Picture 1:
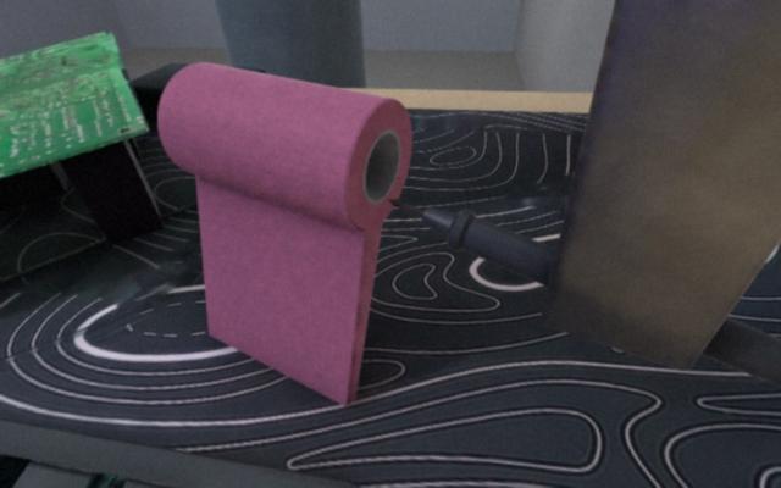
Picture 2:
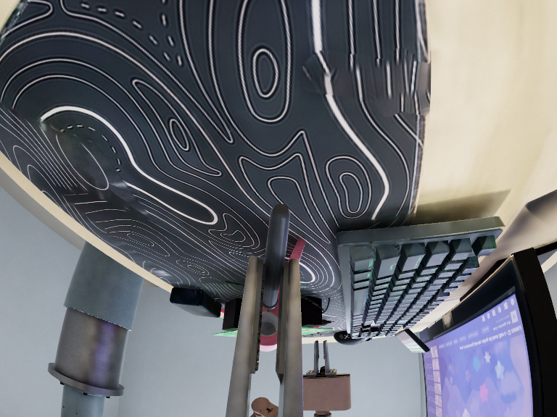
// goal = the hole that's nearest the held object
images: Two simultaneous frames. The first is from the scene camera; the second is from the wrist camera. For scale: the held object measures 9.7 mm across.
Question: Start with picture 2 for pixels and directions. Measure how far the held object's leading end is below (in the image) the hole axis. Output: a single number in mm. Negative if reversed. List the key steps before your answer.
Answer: Leading end at (268, 311), hole at (267, 323)
Gap along the axis ≈ 1.3 mm
Pushed straight in, it lands at (268, 312)
Its miss has a component of 11.7 px toward the top of the picture
Scale that way ≈ 1.44 px/mm
Offset = 11.7 / 1.44 = 8.1 mm
Answer: -8.1

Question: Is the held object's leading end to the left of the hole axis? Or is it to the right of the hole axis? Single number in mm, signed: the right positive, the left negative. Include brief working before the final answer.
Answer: Leading end at (268, 311), hole at (267, 323)
Gap along the axis ≈ 1.3 mm
Pushed straight in, it lands at (268, 312)
Its miss has a component of 1.2 px to the right
Scale that way ≈ 1.51 px/mm
Offset = 1.2 / 1.51 = 0.8 mm
Answer: +0.8

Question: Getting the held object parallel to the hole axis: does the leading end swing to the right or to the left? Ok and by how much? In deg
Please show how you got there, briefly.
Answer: Leading end at (268, 311)
50 mm back along its center line: (272, 278)
If it were straight, that would be at (270, 289)
The difference has a component of 1.9 px to the right
At about 2.06 px/mm, that's 1.9 / 2.06 = 0.9 mm
Its tail end leans asin(0.9 / 50) = 1° that way, so its leading end points to the left
Answer: 1° right

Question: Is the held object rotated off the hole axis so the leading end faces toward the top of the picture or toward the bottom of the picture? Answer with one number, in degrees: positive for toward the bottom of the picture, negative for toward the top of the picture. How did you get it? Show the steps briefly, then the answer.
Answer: Leading end at (268, 311)
50 mm back along its center line: (272, 278)
If it were straight, that would be at (270, 289)
The difference has a component of 11.3 px toward the top of the picture
At about 1.91 px/mm, that's 11.3 / 1.91 = 5.9 mm
Its tail end leans asin(5.9 / 50) = 7° that way, so its leading end points toward the bottom of the picture
Answer: +7

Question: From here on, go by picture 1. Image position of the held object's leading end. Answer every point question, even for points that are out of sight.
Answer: (388, 199)

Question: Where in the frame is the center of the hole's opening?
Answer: (383, 167)

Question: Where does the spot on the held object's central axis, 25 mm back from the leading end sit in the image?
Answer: (486, 240)

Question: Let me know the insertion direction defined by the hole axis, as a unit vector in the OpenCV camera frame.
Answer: [-0.88, -0.30, 0.38]

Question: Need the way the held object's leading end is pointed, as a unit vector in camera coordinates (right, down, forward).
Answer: [-0.87, -0.39, 0.30]

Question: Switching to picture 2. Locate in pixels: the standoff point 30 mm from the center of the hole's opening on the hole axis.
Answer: (267, 314)

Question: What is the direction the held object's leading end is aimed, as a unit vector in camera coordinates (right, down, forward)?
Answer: [-0.07, 0.68, 0.73]

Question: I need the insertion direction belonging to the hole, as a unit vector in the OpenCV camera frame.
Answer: [-0.06, 0.59, 0.80]

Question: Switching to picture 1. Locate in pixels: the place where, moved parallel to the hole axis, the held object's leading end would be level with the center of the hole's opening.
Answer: (383, 198)

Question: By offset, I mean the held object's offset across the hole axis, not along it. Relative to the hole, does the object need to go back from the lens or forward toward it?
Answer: Forward toward the lens, 4.6 mm.
